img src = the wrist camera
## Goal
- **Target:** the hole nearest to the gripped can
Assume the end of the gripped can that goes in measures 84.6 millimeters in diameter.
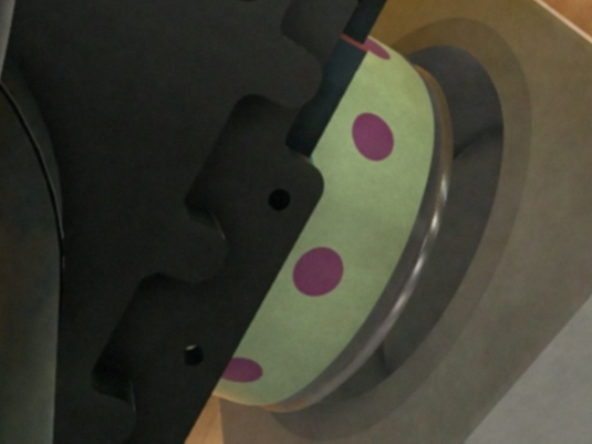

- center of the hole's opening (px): [368, 211]
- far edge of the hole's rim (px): [298, 182]
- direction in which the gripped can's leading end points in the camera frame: [0.78, 0.44, 0.44]
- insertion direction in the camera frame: [0.79, 0.42, 0.45]
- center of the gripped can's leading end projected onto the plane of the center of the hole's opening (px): [350, 234]
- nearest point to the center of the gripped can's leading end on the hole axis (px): [351, 203]
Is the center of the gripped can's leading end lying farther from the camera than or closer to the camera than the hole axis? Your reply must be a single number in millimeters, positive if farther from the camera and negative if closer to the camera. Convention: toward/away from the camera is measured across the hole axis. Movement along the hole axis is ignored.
3.7
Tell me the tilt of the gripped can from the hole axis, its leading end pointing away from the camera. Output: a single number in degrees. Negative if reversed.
0
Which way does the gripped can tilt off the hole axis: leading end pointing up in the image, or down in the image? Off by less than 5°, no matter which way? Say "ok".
ok
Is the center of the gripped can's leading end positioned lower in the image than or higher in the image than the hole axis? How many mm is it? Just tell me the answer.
6.5 mm lower
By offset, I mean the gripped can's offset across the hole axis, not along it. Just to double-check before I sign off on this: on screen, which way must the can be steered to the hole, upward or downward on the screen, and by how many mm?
Upward, 6.5 mm
